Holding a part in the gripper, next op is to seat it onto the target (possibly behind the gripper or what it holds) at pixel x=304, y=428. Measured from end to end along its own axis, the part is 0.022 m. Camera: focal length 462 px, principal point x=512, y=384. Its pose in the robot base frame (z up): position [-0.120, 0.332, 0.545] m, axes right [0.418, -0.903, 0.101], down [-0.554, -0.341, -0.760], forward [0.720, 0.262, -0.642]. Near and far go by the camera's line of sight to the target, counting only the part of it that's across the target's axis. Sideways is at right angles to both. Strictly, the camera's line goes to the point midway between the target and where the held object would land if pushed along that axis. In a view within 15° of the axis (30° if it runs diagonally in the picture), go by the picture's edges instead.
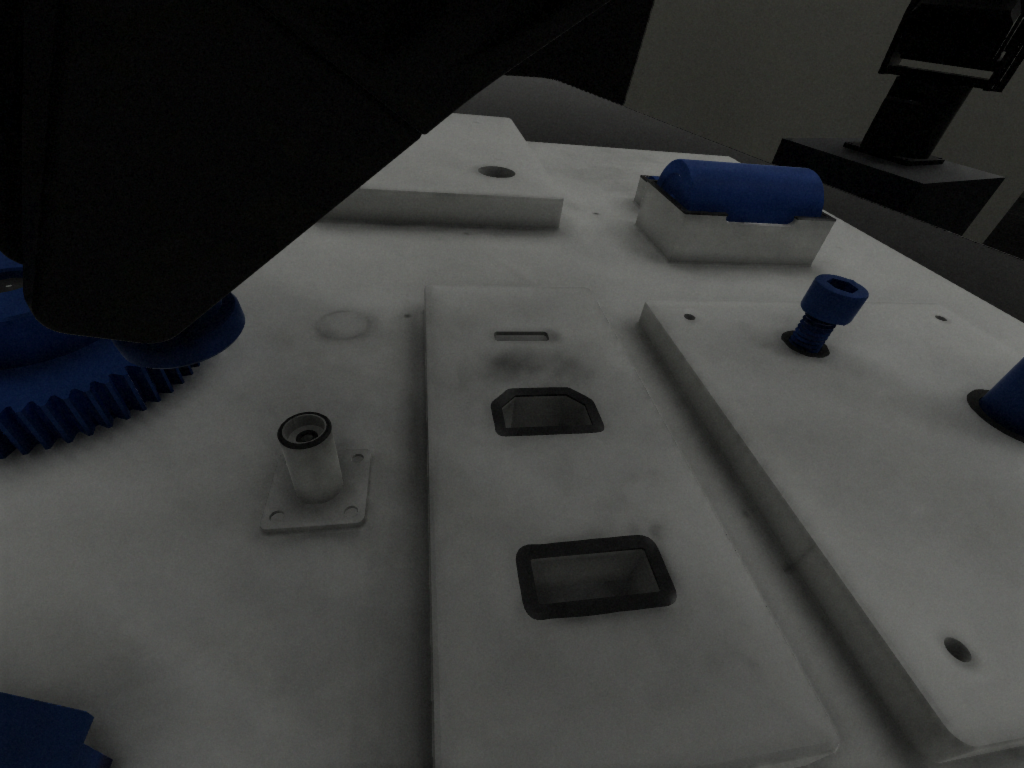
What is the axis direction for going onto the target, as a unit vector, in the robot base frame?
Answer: [0.00, 0.00, -1.00]

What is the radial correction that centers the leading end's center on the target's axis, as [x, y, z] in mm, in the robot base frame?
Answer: [7.5, -7.6, 0.0]

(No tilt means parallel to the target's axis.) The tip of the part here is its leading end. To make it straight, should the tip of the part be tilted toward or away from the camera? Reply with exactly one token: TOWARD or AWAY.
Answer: TOWARD

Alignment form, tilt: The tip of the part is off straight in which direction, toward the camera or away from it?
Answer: The tip is off straight by 2° away from the camera.

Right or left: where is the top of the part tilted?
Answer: left

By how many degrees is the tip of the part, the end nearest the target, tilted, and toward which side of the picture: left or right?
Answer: 5° to the right

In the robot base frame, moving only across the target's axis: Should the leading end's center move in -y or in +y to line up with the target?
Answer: -y

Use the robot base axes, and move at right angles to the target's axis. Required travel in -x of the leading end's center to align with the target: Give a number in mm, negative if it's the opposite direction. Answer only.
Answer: -7
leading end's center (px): x=187, y=333
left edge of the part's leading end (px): x=121, y=351
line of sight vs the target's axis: 46 degrees
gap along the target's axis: 20 mm
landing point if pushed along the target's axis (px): x=231, y=439
